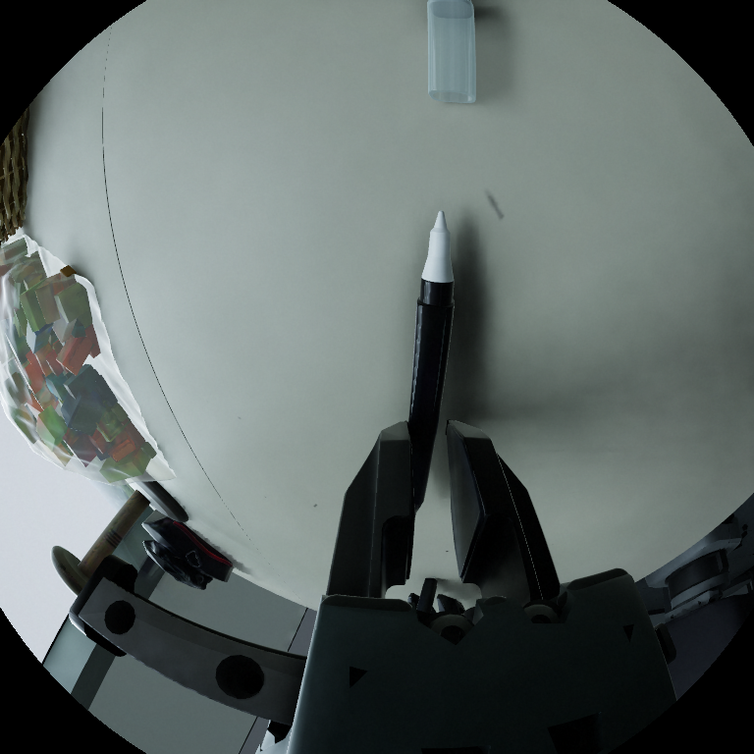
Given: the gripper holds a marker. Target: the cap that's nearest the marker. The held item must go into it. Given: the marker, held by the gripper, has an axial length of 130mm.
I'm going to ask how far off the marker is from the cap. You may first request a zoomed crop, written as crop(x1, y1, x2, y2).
crop(310, 50, 590, 330)
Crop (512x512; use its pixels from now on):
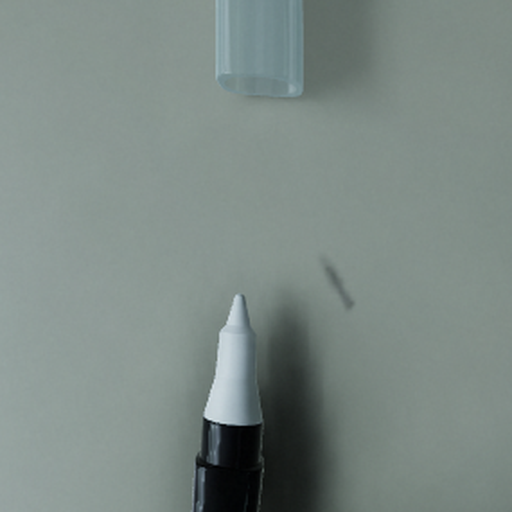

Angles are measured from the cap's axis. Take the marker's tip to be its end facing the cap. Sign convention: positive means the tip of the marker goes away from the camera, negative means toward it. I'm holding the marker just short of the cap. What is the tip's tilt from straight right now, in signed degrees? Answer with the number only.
4

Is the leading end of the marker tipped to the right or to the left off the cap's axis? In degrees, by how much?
1 deg left

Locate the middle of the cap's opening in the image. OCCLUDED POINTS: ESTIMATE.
(260, 86)

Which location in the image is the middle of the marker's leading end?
(240, 292)

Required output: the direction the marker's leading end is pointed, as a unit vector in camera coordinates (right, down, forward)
[0.00, -0.84, -0.55]

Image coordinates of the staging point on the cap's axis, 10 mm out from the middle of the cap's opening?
(258, 156)

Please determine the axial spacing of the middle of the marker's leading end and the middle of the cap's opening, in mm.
28.7

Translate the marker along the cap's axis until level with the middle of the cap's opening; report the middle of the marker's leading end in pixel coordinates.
(247, 84)

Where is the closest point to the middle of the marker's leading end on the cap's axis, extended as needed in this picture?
(252, 293)
